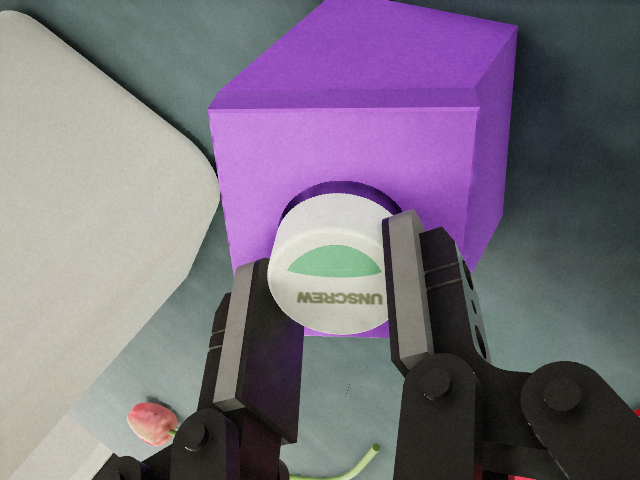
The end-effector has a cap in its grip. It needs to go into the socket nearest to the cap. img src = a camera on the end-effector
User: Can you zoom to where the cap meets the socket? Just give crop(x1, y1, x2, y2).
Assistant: crop(220, 70, 500, 350)
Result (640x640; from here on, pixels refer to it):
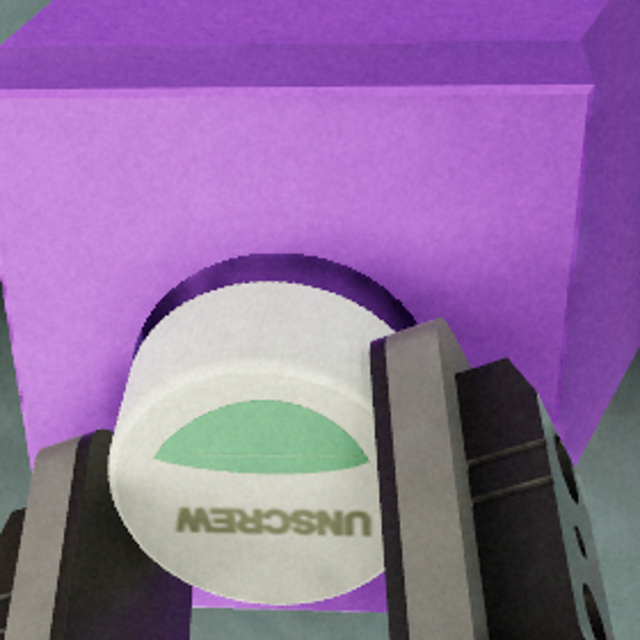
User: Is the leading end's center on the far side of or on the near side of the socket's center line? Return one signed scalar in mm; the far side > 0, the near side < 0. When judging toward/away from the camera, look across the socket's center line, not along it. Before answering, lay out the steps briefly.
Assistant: Leading end at x=277, y=408, socket at x=281, y=386
Gap along the axis ≈ 4.0 mm
Pushed straight in, it lands at x=279, y=387
Its miss has a component of 1.1 px to the far side
Scale that way ≈ 7.68 px/mm
Offset = 1.1 / 7.68 = 0.1 mm
So: 0.1
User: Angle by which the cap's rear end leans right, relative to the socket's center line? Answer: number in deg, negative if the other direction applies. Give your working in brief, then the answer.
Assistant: Leading end at x=277, y=408
10 mm back along its center line: x=268, y=469
If it were straight, that would be at x=270, y=467
The difference has a component of 2.6 px left
At about 10.1 px/mm, that's 2.6 / 10.1 = 0.3 mm
Its rear end leans asin(0.3 / 10) = 2° that way, so its leading end points right
So: -2
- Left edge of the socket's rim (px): x=131, y=370
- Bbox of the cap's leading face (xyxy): [129, 280, 429, 522]
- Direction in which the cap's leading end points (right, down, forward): [0.12, -0.59, 0.80]
